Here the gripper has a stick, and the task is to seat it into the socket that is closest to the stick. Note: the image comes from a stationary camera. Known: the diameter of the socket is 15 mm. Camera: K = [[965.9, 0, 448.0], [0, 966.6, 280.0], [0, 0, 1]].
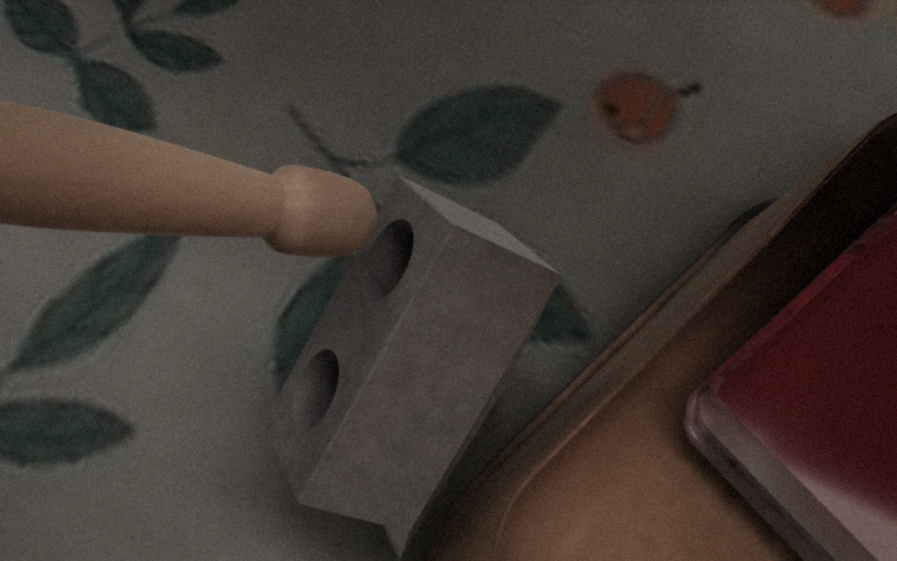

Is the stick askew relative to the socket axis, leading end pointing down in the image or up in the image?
Up
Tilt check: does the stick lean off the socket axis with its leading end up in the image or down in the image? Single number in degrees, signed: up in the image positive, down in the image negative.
12
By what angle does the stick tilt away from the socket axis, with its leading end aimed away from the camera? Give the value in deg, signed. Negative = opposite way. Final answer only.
12
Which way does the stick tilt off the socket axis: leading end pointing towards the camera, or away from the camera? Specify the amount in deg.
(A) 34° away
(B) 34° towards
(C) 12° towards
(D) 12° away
D
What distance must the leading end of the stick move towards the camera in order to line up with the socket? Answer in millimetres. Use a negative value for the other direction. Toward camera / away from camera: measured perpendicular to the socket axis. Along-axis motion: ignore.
-0.4
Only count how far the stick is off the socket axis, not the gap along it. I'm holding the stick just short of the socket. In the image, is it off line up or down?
up
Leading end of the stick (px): (371, 222)
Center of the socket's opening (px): (387, 259)
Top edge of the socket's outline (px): (405, 218)
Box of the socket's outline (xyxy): [362, 219, 413, 301]
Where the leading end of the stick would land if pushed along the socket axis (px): (399, 234)
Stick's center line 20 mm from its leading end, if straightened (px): (265, 174)
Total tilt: 17°
